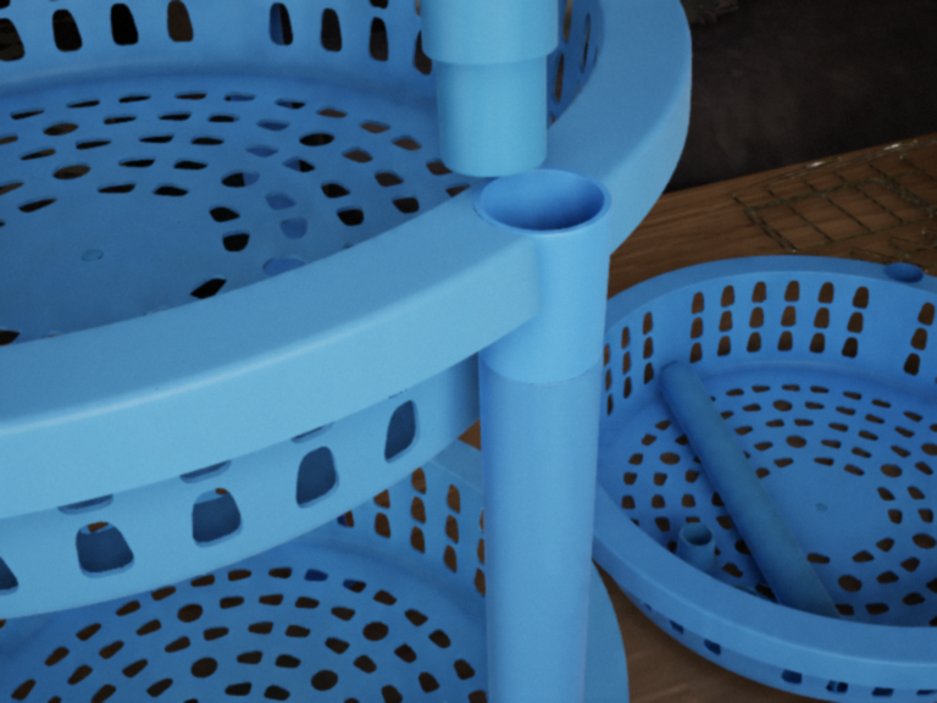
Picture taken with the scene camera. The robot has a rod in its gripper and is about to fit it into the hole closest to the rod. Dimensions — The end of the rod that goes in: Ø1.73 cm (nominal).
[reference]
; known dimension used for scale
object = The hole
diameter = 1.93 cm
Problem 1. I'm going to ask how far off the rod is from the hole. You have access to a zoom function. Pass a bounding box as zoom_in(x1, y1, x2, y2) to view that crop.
zoom_in(290, 0, 690, 400)
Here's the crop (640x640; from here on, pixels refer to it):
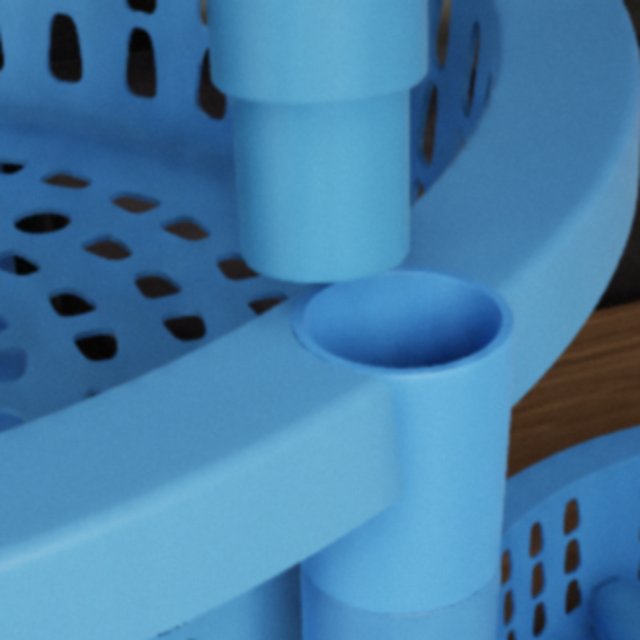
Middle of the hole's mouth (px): (402, 317)
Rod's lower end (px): (325, 255)
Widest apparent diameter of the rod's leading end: 168 px
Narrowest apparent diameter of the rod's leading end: 55 px
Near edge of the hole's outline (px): (404, 367)
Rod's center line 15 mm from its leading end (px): (320, 109)
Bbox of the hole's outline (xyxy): [305, 271, 499, 367]
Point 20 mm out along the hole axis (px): (404, 129)
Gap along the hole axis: 0.0033 m
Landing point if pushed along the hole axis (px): (326, 284)
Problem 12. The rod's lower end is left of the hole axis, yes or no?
Yes
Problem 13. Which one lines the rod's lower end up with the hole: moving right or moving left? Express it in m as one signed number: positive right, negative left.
0.0077
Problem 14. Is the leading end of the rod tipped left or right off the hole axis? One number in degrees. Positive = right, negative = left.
1
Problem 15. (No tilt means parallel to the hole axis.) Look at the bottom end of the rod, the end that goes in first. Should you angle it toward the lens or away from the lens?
away
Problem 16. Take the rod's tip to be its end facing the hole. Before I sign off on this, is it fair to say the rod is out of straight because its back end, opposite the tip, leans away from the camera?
Yes
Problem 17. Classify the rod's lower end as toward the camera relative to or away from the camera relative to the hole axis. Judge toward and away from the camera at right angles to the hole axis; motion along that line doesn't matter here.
Away
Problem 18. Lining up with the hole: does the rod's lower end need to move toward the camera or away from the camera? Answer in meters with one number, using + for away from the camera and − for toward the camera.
-0.0070
